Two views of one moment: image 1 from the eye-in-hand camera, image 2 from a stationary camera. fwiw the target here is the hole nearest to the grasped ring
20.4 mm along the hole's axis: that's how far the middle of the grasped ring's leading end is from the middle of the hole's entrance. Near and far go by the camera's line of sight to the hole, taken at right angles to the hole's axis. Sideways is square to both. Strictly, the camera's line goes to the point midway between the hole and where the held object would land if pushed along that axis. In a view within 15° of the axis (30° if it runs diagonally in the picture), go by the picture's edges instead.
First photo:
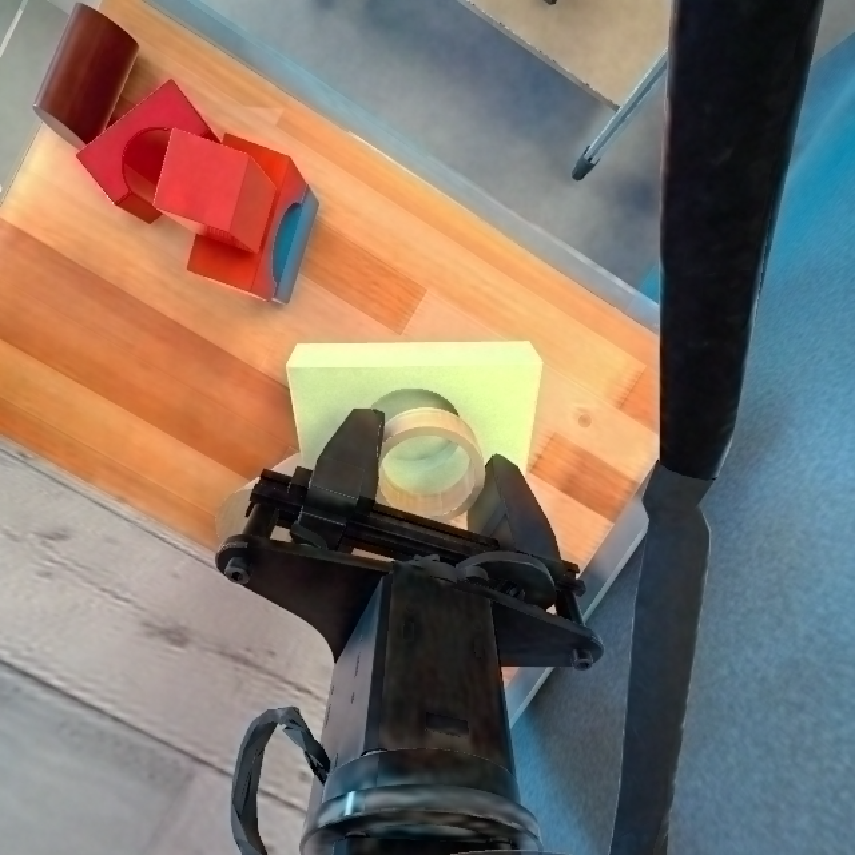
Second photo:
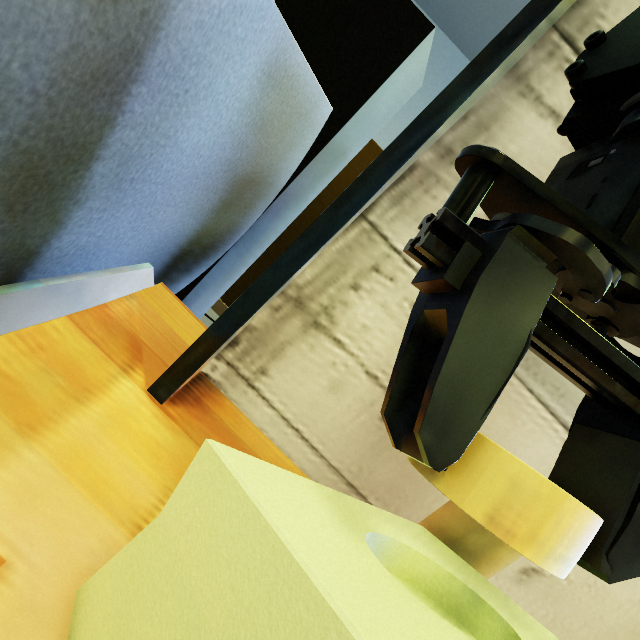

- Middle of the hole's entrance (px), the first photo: x=412, y=432
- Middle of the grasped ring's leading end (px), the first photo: x=425, y=456
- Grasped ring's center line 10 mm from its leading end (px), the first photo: x=426, y=470
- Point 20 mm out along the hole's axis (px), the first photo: x=413, y=461
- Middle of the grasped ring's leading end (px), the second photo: x=479, y=511
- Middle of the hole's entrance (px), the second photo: x=441, y=587
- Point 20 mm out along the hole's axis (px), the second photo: x=481, y=512
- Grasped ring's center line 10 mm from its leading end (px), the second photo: x=503, y=476
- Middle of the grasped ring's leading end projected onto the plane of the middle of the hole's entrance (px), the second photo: x=437, y=590
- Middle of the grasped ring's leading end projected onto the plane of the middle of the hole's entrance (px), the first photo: x=423, y=428
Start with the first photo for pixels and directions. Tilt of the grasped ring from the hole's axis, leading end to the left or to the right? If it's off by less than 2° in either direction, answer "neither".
neither
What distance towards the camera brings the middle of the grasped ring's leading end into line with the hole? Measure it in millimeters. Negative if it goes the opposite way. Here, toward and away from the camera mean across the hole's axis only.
-2.0
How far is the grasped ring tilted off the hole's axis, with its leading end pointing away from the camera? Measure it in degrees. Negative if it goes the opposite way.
+6
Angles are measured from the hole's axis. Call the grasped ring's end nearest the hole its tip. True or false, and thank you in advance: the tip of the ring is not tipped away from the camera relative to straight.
False
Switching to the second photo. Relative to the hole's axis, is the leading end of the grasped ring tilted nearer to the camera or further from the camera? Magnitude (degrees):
Further, 2°
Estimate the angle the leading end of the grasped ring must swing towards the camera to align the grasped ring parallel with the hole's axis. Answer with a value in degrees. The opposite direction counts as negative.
+2
